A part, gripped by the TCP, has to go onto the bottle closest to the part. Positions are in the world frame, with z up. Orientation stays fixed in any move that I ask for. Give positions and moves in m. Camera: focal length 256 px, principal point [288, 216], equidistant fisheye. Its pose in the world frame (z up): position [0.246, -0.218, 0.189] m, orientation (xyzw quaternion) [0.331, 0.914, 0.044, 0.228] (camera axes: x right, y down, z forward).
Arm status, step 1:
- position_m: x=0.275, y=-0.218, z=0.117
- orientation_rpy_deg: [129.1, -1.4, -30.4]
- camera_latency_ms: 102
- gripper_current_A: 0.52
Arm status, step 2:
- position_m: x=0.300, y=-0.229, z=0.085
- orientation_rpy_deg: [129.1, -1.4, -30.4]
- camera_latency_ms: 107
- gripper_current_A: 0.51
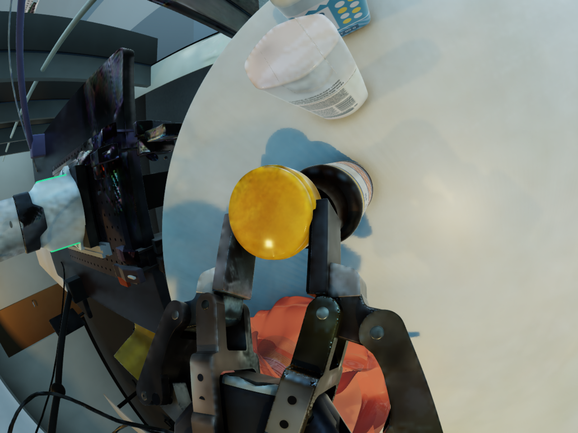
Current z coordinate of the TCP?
0.085
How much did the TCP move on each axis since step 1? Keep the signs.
x=0.025, y=-0.011, z=-0.032
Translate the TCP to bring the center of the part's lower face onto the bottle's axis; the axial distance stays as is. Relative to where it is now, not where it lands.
x=-0.004, y=0.009, z=0.000
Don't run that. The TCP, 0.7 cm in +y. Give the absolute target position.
x=0.300, y=-0.222, z=0.085
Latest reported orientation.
[129.1, -1.4, -30.4]
